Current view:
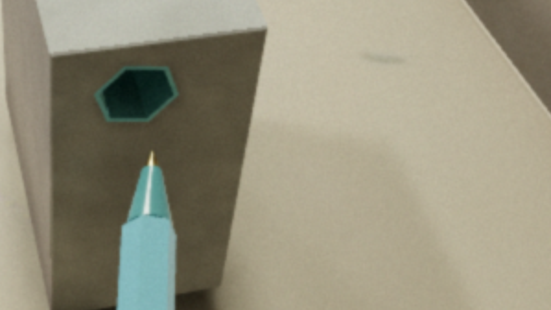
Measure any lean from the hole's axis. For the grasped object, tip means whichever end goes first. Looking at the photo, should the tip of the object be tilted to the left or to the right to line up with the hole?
To the left.

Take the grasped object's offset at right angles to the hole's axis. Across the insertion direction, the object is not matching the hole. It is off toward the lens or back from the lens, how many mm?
Toward the lens, 5.0 mm.

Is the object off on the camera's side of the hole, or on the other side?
the camera's side
